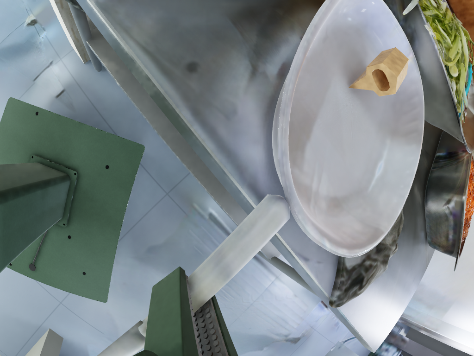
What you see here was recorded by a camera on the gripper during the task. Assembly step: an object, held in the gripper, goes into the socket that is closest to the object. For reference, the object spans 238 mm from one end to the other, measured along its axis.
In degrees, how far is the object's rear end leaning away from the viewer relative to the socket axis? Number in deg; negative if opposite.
-0.7
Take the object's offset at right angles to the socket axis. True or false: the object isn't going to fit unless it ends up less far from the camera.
True
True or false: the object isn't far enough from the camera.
False
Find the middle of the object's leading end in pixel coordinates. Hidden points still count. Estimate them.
(283, 201)
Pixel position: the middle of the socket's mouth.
(380, 80)
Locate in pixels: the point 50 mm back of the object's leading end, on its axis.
(228, 258)
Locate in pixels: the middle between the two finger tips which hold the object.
(184, 295)
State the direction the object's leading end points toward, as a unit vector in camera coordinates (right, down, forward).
[0.70, -0.66, 0.28]
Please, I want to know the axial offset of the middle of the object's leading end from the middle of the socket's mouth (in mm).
173.9 mm
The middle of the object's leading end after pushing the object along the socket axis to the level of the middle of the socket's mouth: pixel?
(382, 83)
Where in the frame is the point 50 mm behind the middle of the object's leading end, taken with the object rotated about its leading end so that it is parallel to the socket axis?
(227, 258)
